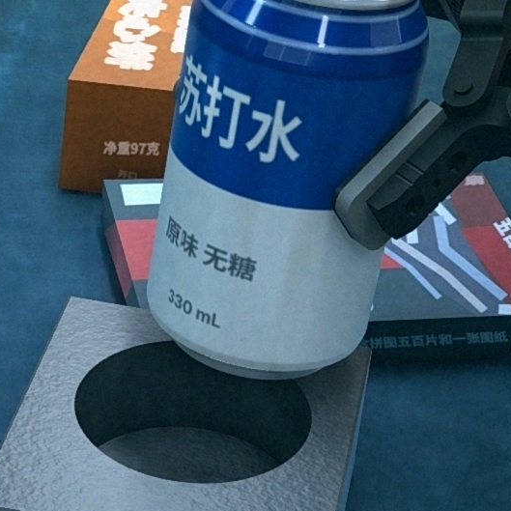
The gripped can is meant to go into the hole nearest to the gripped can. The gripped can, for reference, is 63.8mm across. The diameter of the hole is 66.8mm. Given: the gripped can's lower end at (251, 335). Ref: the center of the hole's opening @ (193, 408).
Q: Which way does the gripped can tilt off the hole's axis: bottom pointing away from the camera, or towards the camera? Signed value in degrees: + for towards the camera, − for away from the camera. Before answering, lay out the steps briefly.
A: Bottom at (251, 335)
50 mm back along its center line: (280, 180)
If it were straight, that would be at (268, 185)
The difference has a component of 6.6 px away from the camera
At about 1.8 px/mm, that's 6.6 / 1.8 = 3.7 mm
Its back end leans asin(3.7 / 50) = 4° that way, so its bottom points towards the camera
Answer: 4
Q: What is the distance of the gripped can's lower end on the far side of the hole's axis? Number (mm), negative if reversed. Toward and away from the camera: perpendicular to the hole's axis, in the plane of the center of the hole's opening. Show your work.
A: Bottom at (251, 335), hole at (193, 408)
Gap along the axis ≈ 10.6 mm
Pushed straight in, it lands at (248, 365)
Its miss has a component of 48.1 px away from the camera
Scale that way ≈ 2.05 px/mm
Offset = 48.1 / 2.05 = 23.5 mm
Answer: 23.5
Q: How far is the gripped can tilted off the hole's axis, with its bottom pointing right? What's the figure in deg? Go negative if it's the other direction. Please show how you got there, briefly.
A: Bottom at (251, 335)
50 mm back along its center line: (280, 180)
If it were straight, that would be at (268, 185)
The difference has a component of 12.0 px right
At about 3.64 px/mm, that's 12.0 / 3.64 = 3.3 mm
Its back end leans asin(3.3 / 50) = 4° that way, so its bottom points left
Answer: -4
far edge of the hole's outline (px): (201, 341)
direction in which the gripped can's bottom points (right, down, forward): [-0.16, 0.86, 0.49]
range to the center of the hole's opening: 53.6 cm
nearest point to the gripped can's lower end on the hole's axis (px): (196, 377)
